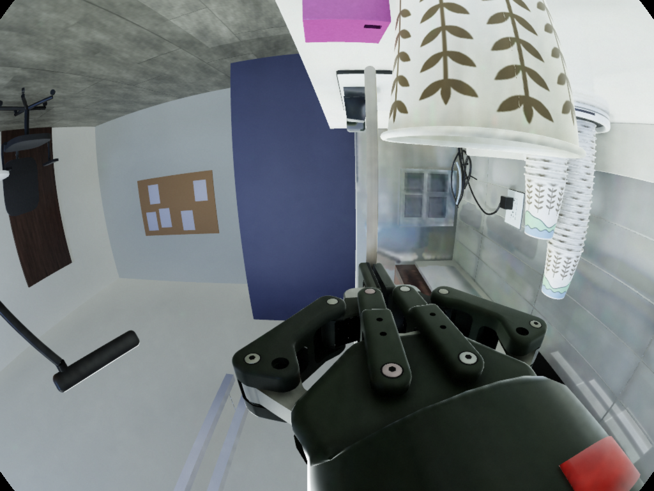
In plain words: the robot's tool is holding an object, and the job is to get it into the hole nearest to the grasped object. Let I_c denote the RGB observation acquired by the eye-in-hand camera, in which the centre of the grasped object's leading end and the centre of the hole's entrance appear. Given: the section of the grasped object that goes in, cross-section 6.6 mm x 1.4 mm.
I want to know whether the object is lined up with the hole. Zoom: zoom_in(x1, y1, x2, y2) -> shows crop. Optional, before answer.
zoom_in(300, 0, 430, 130)
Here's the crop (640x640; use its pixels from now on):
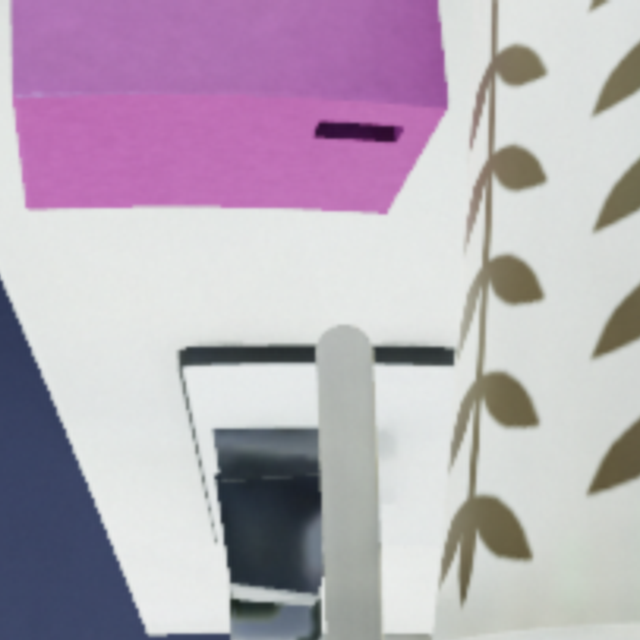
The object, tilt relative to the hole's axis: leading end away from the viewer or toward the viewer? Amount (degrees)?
0°
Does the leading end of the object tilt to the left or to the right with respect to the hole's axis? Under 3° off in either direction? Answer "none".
none
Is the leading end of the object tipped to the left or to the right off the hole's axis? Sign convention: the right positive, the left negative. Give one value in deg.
0
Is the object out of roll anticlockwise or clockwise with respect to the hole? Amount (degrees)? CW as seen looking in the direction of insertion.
Anticlockwise, 26°
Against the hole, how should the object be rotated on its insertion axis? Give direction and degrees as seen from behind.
Clockwise 26°
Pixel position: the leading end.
(343, 325)
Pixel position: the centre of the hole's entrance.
(358, 131)
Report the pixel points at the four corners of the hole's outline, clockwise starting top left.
(318, 120), (405, 126), (396, 143), (312, 137)
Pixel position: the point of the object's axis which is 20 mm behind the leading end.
(349, 485)
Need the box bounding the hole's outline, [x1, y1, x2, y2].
[312, 120, 405, 143]
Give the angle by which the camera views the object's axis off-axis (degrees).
72°
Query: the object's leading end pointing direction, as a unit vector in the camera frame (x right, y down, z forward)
[-0.03, -0.94, -0.33]
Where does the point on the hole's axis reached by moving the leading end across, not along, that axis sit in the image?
(370, 320)
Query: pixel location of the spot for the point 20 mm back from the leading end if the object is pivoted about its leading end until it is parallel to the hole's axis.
(350, 485)
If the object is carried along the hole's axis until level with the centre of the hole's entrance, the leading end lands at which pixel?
(331, 139)
